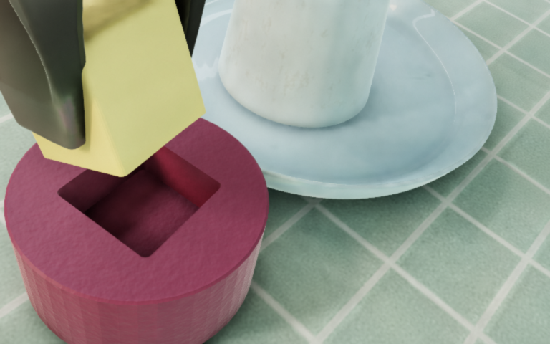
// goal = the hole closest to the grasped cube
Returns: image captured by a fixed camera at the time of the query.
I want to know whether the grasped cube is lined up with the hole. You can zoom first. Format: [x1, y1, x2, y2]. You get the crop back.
[0, 4, 340, 344]
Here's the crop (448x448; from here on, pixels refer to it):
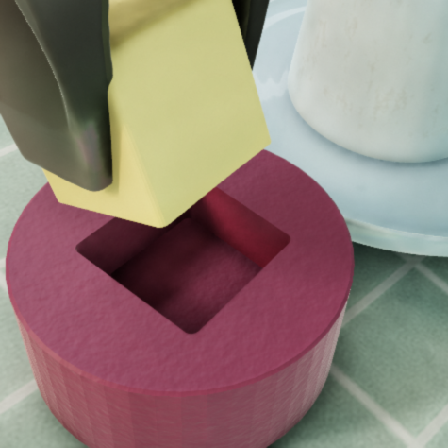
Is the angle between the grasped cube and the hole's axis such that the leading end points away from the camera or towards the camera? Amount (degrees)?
18° towards
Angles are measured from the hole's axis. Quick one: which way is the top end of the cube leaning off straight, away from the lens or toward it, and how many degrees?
Away from the lens, 18°
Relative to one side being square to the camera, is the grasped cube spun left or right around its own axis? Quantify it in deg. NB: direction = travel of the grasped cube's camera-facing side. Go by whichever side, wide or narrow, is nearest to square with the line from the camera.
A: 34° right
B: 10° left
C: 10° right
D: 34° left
A
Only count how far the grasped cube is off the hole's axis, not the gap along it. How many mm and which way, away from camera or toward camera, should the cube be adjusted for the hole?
1.3 mm toward the camera.
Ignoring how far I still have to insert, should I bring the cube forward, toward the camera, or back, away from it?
I should bring it forward.
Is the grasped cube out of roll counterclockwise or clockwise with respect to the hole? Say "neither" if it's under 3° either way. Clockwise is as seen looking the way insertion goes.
neither
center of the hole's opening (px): (189, 243)
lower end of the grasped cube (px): (167, 170)
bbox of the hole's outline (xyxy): [71, 167, 297, 336]
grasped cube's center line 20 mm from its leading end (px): (132, 83)
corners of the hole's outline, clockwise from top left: (71, 247), (186, 167), (297, 240), (191, 336)
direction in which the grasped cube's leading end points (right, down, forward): [0.20, 0.82, 0.53]
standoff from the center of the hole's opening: 22.7 mm
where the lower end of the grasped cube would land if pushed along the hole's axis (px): (169, 240)
